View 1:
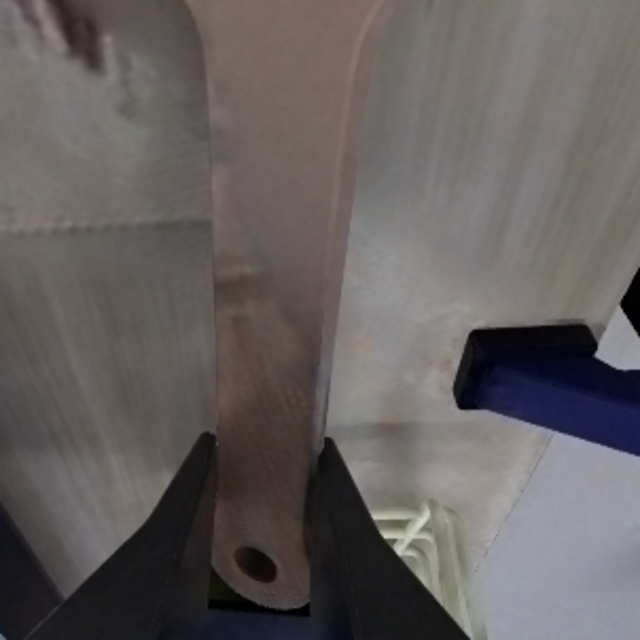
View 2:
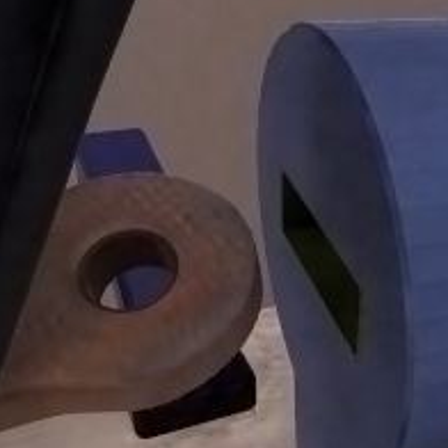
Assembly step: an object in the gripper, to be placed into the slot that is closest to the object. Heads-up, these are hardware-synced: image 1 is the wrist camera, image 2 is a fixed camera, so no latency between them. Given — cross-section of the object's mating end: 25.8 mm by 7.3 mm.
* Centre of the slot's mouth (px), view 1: (262, 594)
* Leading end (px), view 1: (262, 591)
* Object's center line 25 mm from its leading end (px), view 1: (266, 512)
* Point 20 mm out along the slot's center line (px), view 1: (265, 552)
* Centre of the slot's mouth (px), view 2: (316, 256)
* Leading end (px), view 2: (254, 245)
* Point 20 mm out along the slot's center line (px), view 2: (137, 285)
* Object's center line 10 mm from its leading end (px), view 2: (164, 275)
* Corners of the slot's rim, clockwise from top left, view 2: (282, 168), (360, 289), (356, 358), (282, 230)
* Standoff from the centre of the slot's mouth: 7.4 mm
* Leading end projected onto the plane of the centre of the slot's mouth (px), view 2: (317, 236)
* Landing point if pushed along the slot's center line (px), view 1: (261, 605)

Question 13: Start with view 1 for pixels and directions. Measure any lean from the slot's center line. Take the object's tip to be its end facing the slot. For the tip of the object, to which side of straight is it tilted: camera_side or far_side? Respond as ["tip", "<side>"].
["tip", "camera_side"]

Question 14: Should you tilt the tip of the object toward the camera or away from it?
away

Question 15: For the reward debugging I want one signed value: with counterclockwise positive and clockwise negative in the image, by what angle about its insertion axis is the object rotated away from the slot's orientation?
-23.0°

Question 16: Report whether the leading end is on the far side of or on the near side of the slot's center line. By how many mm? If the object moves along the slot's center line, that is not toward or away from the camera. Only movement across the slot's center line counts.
2.8 mm to the near side

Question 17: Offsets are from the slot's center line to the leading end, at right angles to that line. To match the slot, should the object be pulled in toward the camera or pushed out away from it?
Pushed out

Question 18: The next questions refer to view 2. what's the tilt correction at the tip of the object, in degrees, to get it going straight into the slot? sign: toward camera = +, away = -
-6.6°

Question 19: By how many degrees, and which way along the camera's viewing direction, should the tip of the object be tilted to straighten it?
6.6° away from the camera
